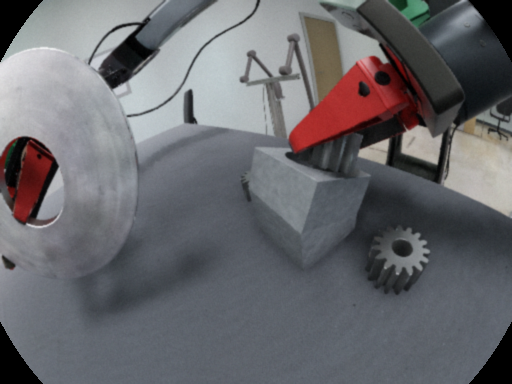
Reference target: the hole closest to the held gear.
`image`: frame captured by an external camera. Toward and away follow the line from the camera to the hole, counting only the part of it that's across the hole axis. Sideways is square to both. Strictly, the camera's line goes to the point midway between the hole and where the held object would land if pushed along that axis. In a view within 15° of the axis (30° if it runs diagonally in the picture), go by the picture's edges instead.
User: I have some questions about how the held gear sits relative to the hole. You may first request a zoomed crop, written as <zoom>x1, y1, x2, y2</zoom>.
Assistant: <zoom>250, 100, 390, 240</zoom>
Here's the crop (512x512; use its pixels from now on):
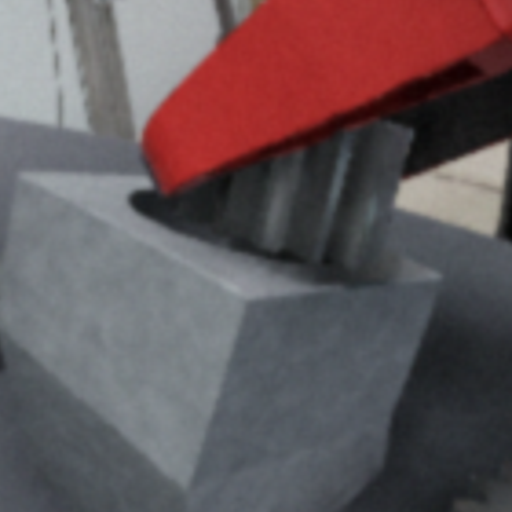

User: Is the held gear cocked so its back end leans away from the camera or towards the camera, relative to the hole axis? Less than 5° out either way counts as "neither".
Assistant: neither

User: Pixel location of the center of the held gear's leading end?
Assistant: x=271, y=227

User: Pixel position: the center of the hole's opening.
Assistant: x=235, y=222

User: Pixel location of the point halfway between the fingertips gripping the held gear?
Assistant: x=233, y=197

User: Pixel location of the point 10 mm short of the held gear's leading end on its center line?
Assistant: x=284, y=176

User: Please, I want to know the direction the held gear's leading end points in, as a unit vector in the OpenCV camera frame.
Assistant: [-0.15, 0.90, 0.40]

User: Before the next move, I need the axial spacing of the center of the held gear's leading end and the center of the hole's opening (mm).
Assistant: 1.7 mm

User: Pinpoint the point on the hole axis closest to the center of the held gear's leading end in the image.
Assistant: x=237, y=213

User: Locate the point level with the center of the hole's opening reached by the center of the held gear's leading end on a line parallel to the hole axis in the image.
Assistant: x=269, y=236
